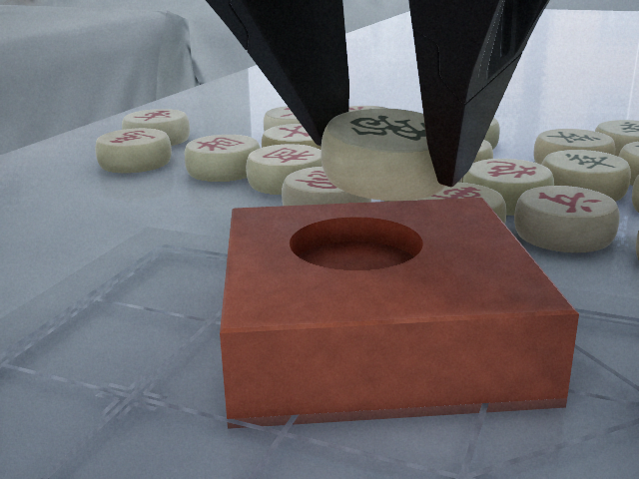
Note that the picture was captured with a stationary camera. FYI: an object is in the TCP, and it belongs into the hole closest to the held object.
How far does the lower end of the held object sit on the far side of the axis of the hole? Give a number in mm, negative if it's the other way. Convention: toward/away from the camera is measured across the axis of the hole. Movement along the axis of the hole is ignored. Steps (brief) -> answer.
Lower end at (386, 174), hole at (355, 241)
Gap along the axis ≈ 18.3 mm
Pushed straight in, it lands at (385, 235)
Its miss has a component of 6.4 px away from the camera
Scale that way ≈ 1.4 px/mm
Offset = 6.4 / 1.4 = 4.6 mm
Answer: 4.6
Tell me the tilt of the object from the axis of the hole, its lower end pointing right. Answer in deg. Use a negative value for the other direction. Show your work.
Lower end at (386, 174)
10 mm back along its center line: (389, 139)
If it were straight, that would be at (387, 138)
The difference has a component of 2.0 px right
At about 3.74 px/mm, that's 2.0 / 3.74 = 0.5 mm
Its back end leans asin(0.5 / 10) = 3° that way, so its lower end points left
Answer: -3
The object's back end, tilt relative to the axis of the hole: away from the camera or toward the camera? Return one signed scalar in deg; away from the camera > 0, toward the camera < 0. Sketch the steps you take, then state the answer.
If it were straight, the object would be seen about 72° from end-on
It's seen about 67° from end-on
Its back end leans 72 - 67 = 5° toward the camera, so its lower end points away from the camera
Answer: -5
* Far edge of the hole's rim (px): (357, 217)
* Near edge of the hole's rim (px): (354, 270)
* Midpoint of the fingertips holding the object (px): (385, 159)
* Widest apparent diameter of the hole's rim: 134 px
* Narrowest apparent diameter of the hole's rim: 53 px
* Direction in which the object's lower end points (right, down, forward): [-0.03, 0.88, 0.48]
